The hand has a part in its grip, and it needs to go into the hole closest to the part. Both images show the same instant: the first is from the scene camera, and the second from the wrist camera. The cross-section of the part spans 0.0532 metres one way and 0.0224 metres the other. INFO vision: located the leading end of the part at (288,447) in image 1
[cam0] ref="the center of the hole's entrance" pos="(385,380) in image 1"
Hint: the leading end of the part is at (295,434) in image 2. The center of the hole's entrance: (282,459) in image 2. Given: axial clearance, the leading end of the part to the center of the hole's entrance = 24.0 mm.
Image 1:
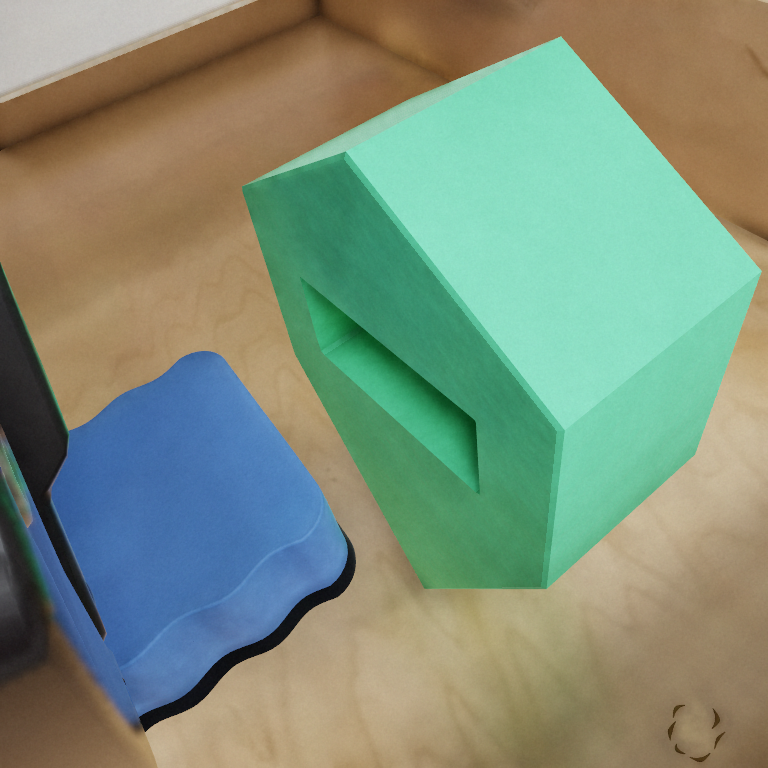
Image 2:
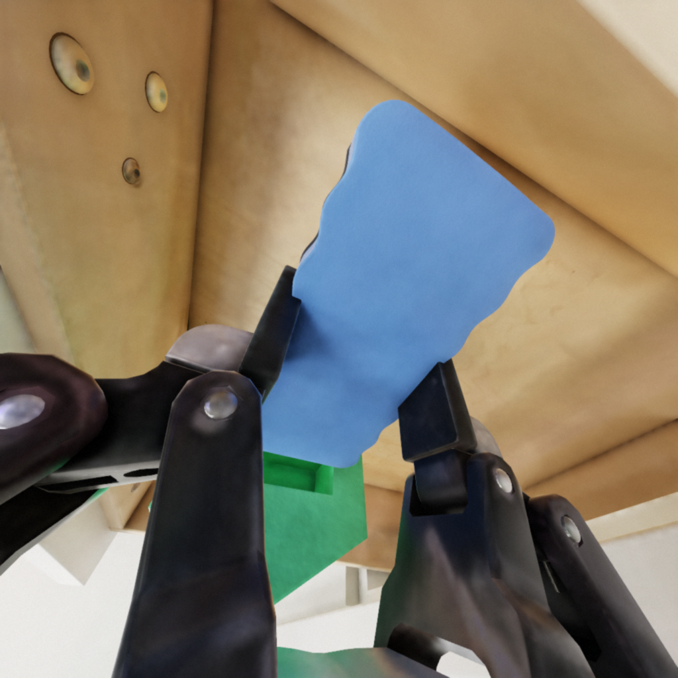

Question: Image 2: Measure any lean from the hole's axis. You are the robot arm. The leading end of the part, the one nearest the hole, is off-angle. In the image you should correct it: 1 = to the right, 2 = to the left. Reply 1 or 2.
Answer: 1
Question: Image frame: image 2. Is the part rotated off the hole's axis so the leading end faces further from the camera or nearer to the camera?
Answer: Nearer
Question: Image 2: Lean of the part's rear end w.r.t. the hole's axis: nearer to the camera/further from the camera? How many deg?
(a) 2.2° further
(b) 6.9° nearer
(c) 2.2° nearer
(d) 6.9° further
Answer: d
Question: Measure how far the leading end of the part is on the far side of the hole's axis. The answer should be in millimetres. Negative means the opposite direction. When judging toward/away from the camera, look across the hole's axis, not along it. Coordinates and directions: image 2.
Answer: -0.2
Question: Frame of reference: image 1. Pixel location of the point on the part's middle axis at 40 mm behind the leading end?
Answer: (103,573)
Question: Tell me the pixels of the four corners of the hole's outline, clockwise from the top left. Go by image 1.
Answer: (299,275), (476,421), (479,496), (320,351)
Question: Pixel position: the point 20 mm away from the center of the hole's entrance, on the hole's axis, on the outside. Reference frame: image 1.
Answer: (305,435)
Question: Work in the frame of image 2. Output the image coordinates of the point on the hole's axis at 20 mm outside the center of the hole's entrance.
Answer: (293,439)
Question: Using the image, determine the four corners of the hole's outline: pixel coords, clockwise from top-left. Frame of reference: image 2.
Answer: (235,425), (334,448), (332,495), (214,474)
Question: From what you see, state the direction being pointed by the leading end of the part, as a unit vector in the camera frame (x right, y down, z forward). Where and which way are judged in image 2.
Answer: [-0.45, 0.77, 0.44]
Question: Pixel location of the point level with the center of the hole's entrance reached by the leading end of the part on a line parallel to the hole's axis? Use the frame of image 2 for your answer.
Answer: (282,459)
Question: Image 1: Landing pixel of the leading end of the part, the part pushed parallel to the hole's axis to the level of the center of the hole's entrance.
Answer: (385,380)
